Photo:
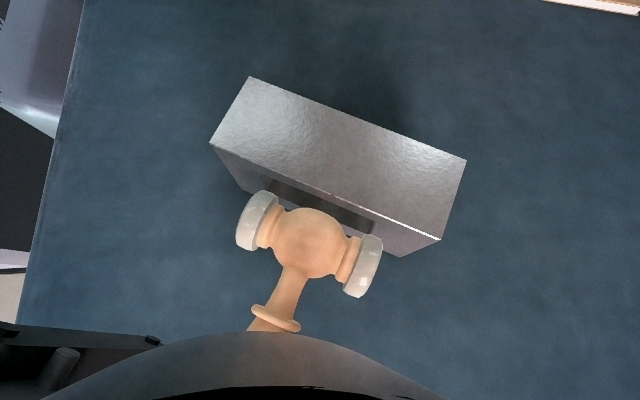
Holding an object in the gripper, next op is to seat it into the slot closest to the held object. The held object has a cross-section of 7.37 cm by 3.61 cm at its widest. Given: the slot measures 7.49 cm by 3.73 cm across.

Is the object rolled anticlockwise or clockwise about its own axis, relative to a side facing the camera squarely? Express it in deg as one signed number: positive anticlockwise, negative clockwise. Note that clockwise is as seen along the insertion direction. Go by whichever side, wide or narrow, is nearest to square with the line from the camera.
4
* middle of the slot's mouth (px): (317, 205)
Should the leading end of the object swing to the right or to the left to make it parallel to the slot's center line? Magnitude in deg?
1 degree right
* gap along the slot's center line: 6.0 mm
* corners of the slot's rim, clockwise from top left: (256, 170), (381, 223), (369, 235), (266, 191)
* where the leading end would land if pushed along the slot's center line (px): (325, 203)
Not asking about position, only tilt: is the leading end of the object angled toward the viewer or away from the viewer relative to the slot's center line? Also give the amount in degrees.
3 degrees away
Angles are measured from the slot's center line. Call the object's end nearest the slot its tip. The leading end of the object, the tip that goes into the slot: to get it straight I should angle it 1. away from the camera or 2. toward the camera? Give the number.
2
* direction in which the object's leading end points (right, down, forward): [0.39, -0.87, 0.32]
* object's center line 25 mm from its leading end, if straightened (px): (303, 254)
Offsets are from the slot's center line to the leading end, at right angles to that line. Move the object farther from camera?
Yes
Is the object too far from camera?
No
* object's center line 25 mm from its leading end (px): (303, 254)
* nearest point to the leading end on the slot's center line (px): (313, 214)
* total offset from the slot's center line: 13.4 mm
